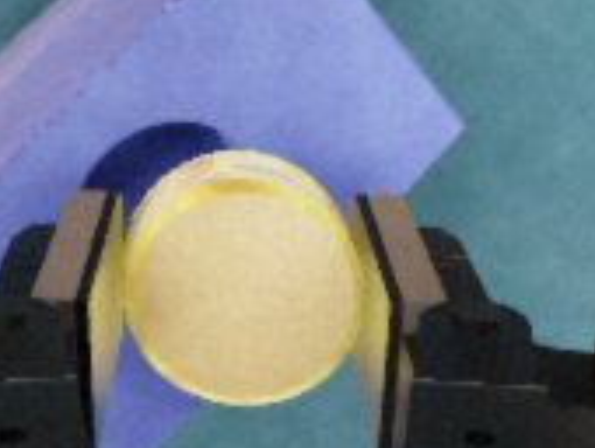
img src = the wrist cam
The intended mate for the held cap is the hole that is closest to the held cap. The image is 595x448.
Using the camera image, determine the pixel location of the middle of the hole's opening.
(174, 223)

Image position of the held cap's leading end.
(237, 259)

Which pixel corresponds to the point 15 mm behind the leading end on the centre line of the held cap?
(239, 283)

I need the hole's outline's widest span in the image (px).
209

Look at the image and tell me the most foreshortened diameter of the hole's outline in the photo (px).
189

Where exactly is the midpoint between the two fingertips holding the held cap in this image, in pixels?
(236, 274)

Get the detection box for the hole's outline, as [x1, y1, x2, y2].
[70, 121, 270, 321]

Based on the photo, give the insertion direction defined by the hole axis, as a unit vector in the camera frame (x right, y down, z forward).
[-0.37, -0.11, 0.92]

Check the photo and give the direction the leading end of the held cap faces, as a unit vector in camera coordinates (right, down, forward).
[0.00, -0.01, 1.00]

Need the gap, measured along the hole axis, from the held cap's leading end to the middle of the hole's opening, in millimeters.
21

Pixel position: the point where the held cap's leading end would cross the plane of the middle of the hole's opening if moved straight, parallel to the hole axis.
(187, 220)

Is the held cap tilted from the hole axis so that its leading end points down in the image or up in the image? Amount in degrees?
6 degrees down

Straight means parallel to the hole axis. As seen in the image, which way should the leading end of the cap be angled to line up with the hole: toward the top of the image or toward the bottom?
top

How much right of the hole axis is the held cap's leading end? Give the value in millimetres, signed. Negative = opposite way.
2

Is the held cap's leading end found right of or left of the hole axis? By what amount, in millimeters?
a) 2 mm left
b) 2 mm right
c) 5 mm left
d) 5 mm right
b

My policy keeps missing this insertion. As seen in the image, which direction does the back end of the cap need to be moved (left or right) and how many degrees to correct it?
Right, 21 degrees

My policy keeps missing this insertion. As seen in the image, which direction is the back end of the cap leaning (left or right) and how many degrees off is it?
Left, 21 degrees
